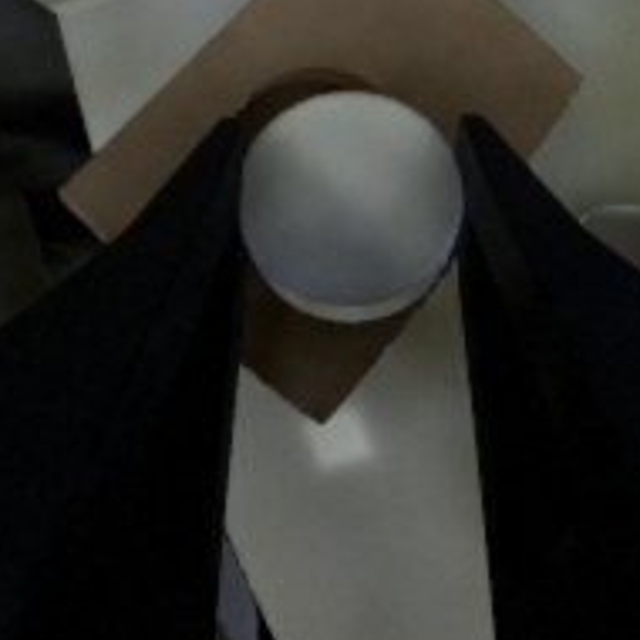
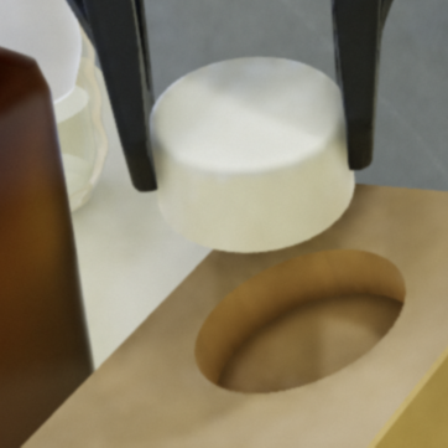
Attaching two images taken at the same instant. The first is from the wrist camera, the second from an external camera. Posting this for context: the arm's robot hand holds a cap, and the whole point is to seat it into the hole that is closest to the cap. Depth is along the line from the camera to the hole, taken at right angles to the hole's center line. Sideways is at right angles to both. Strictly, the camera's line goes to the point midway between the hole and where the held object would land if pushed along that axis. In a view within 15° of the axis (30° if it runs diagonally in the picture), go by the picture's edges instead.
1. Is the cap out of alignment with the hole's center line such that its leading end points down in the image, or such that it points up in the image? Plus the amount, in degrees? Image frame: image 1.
down, 15 deg
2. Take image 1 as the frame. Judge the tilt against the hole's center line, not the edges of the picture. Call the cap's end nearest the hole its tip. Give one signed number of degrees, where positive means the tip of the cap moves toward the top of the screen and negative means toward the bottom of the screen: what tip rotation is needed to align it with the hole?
15
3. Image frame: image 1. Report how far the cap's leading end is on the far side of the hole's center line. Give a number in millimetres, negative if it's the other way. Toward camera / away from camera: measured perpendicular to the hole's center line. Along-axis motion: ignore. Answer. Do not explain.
-5.5
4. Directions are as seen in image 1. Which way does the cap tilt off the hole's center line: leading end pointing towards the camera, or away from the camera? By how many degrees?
away, 10 deg
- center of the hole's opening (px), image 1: (323, 163)
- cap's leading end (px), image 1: (350, 220)
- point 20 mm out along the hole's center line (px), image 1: (354, 142)
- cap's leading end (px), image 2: (255, 188)
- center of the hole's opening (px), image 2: (298, 318)
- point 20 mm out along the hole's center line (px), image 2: (251, 213)
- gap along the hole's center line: 17.5 mm
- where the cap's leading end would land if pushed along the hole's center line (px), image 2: (294, 277)
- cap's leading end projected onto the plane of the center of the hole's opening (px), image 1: (322, 229)
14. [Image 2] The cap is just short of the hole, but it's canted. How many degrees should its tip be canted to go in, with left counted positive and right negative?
-14°
